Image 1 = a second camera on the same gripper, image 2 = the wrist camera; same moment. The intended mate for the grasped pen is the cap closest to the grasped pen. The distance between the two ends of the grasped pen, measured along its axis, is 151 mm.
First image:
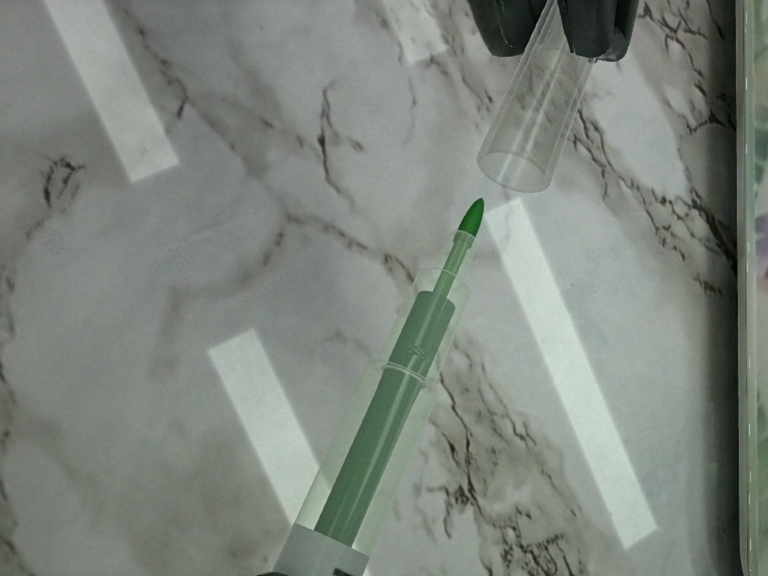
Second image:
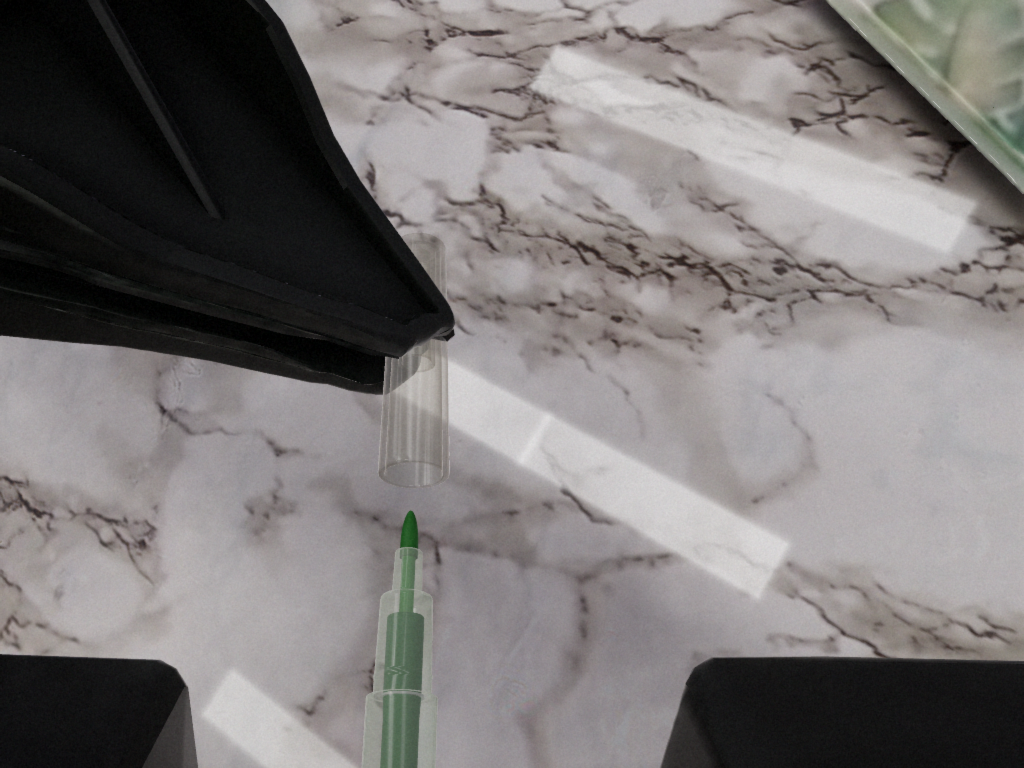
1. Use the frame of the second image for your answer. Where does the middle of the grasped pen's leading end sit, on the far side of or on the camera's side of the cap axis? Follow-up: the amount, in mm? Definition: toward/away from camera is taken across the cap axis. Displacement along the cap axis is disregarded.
Far side, 3.2 mm
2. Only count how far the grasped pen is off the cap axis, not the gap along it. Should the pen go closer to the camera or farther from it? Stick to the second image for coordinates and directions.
Closer
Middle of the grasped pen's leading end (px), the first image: [482, 198]
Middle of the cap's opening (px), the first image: [512, 171]
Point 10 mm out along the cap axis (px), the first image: [486, 235]
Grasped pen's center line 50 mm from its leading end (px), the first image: [325, 553]
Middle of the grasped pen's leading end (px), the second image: [410, 510]
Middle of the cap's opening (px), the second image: [413, 474]
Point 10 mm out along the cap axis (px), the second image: [412, 539]
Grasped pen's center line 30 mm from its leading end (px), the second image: [401, 719]
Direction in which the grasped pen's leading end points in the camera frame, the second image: [0.00, -0.88, 0.48]
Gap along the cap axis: 4.4 mm
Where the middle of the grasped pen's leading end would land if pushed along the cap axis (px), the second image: [411, 483]
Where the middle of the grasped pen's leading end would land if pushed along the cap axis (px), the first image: [493, 171]
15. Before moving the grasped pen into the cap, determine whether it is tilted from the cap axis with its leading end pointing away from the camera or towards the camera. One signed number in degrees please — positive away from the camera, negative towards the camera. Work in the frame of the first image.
1.0
